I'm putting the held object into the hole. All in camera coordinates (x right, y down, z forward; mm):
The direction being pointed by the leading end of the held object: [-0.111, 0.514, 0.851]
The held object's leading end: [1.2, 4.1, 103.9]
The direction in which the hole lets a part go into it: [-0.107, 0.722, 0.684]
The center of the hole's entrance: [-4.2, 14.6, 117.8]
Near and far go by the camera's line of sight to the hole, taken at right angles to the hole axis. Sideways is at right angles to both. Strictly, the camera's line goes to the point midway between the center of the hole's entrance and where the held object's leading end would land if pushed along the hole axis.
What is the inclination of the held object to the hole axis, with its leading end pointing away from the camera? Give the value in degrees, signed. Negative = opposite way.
15
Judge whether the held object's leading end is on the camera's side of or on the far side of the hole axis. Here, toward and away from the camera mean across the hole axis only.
camera's side
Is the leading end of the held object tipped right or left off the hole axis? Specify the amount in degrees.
2 degrees left
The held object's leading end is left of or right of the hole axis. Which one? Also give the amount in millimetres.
4 mm right
